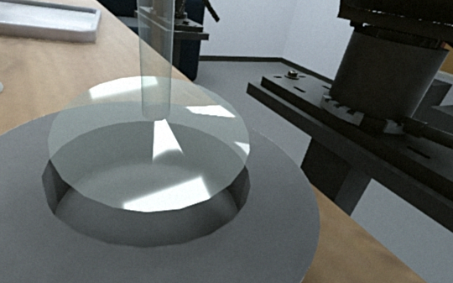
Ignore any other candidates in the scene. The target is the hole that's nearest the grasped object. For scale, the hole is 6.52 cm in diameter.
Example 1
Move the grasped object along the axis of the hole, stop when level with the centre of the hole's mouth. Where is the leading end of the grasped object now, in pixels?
(154, 164)
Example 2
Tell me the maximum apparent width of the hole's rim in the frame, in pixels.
209 px
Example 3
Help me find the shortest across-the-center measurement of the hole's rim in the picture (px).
127 px
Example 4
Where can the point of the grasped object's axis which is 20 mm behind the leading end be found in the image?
(156, 70)
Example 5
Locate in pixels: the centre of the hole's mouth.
(154, 165)
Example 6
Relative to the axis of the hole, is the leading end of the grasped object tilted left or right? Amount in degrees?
right, 2°
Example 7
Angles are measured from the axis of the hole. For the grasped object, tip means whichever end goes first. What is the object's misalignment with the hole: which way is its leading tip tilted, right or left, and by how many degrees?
Right, 2 degrees
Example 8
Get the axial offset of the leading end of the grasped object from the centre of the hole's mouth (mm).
14.0 mm
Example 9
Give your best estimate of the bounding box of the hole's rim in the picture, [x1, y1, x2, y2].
[41, 120, 250, 247]
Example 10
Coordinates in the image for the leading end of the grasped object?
(156, 127)
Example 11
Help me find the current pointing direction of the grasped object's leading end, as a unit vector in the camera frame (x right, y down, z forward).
[-0.15, 0.70, 0.70]
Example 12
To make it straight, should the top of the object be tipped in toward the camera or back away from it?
It should be tipped 13 degrees back away from the camera.
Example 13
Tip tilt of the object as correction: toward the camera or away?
As correction, the tip should be tilted 13° toward the camera.
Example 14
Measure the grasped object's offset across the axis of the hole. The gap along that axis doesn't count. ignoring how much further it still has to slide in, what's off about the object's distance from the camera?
it's too far
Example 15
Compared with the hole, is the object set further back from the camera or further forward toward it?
Further back
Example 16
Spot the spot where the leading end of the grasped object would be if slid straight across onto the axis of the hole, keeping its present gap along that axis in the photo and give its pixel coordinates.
(156, 129)
